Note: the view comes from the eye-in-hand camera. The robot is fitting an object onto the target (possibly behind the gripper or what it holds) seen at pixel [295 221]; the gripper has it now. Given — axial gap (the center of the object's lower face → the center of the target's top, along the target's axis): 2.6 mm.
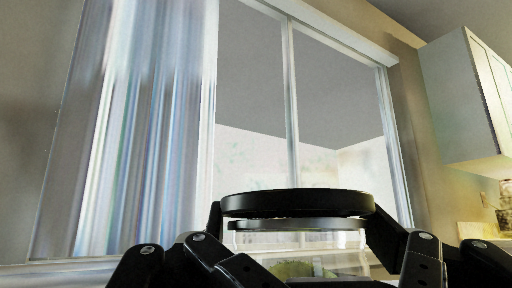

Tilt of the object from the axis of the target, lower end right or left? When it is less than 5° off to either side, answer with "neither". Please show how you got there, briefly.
Lower end at [295, 215]
10 mm back along its center line: [294, 197]
If it were straight, that would be at [294, 197]
The difference has a component of 0.0 px right
At about 1.81 px/mm, that's 0.0 / 1.81 = 0.0 mm
Its back end leans asin(0.0 / 10) = 0° that way
Answer: neither
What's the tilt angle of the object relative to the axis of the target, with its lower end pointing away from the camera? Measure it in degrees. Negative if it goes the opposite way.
0
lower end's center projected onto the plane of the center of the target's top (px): [295, 220]
